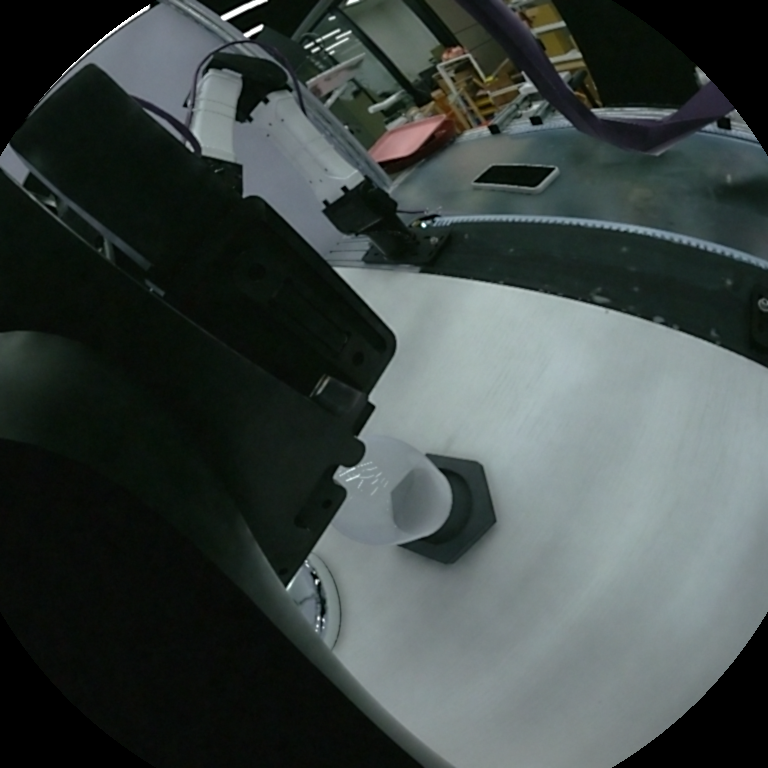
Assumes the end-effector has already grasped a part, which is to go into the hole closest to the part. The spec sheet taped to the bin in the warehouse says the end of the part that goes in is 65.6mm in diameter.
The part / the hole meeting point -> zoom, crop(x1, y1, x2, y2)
crop(320, 390, 540, 610)
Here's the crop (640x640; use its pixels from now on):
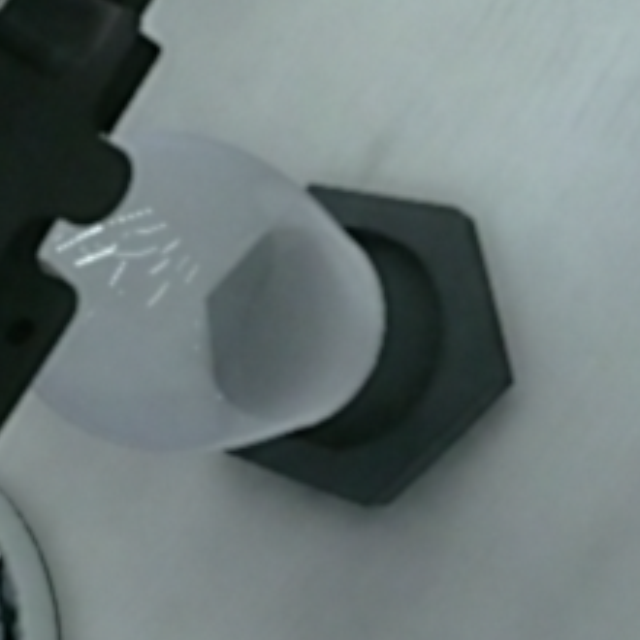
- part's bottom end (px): (284, 323)
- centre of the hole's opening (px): (336, 336)
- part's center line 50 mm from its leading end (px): (189, 296)
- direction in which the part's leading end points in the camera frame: [0.56, 0.43, 0.71]
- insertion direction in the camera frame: [0.60, 0.46, 0.66]
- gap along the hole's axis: 7 mm
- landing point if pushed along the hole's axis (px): (297, 327)
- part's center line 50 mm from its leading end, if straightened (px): (180, 288)

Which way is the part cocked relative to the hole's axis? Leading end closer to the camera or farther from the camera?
farther

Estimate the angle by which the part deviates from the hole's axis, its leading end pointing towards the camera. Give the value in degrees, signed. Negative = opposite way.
-4

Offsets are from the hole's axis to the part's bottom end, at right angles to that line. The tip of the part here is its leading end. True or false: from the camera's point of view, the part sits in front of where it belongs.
False
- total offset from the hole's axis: 14 mm
